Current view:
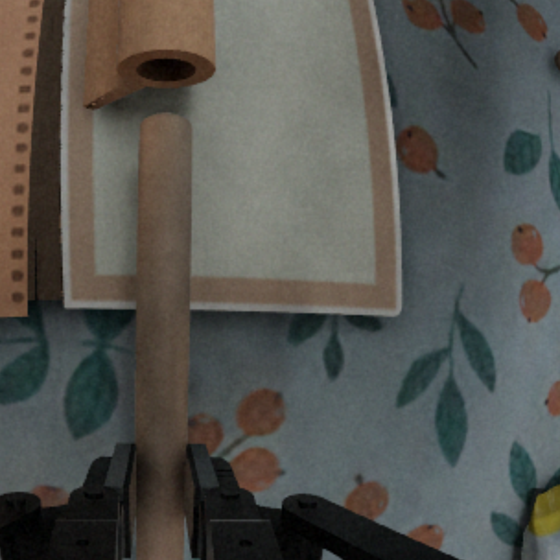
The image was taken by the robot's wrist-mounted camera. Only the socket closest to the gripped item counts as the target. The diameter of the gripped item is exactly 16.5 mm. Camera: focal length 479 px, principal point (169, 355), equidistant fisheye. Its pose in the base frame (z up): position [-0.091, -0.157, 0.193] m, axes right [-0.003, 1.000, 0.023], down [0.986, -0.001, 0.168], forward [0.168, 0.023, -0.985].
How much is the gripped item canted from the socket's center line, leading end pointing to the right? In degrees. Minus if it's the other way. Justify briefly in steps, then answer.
Leading end at (166, 116)
50 mm back along its center line: (163, 271)
If it were straight, that would be at (165, 272)
The difference has a component of 2.2 px to the left
At about 3.27 px/mm, that's 2.2 / 3.27 = 0.7 mm
Its rear end leans asin(0.7 / 50) = 1° that way, so its leading end points to the right
So: 1
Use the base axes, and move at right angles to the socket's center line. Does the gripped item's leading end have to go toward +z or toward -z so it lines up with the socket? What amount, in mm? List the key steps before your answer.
Move to the right ≈ -0.1 mm, along [0.00, 1.00, 0.01]
Move away from the viewer ≈ -2.1 mm, along [0.00, 0.01, -1.00]
z: -0.1 × 0.01 + -2.1 × -1.0 = 2.1 mm
So: +z, 2.1 mm
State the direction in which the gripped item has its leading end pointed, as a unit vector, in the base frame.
[-1.00, 0.01, -0.03]
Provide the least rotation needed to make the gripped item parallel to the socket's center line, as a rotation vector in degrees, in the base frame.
[0, 2, 1]
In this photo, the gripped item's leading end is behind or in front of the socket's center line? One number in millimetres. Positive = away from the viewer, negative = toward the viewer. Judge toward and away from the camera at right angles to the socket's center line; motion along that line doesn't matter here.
2.1
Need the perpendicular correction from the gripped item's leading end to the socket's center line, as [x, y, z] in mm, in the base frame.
[0.0, -0.2, 2.1]
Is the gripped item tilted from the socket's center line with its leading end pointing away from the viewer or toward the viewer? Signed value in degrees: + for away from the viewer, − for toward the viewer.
2
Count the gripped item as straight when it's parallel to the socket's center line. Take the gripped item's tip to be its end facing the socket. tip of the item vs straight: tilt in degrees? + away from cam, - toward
+2°
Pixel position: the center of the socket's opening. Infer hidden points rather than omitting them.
(166, 70)
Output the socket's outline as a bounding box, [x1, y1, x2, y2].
[136, 58, 195, 81]
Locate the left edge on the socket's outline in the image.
(136, 70)
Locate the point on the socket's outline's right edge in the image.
(196, 70)
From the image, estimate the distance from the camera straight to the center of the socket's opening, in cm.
16.0 cm
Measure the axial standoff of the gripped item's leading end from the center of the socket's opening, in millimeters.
15.4 mm
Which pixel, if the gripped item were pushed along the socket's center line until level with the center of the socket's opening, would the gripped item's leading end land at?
(166, 73)
